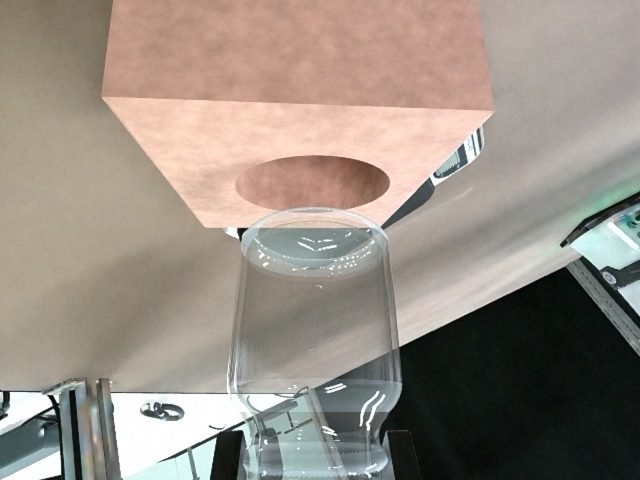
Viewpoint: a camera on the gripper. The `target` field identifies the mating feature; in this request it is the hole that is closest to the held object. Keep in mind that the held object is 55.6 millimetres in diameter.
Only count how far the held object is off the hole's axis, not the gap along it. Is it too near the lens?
No

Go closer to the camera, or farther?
Closer.

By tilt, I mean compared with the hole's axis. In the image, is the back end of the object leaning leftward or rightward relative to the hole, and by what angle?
Leftward, 2°

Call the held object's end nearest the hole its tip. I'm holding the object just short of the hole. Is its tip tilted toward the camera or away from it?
Away from the camera.

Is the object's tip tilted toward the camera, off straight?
No.

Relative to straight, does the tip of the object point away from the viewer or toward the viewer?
away
